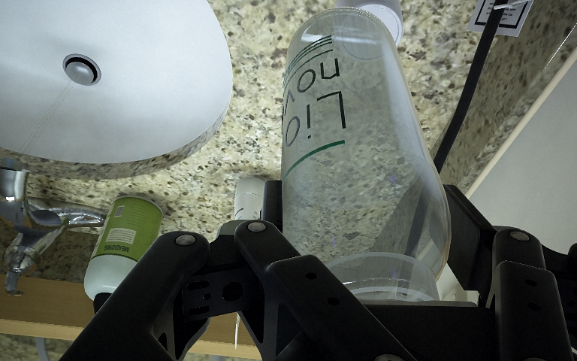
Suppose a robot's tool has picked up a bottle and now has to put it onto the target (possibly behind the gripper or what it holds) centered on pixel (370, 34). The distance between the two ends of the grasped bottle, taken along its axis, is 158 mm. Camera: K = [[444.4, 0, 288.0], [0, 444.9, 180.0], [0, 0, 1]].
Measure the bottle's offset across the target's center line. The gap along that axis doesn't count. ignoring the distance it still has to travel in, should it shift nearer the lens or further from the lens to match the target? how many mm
nearer the lens, 5.9 mm
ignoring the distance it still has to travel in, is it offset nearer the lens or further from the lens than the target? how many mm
further from the lens, 5.9 mm
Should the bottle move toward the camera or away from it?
toward
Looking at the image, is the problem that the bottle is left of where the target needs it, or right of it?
It's left of it.
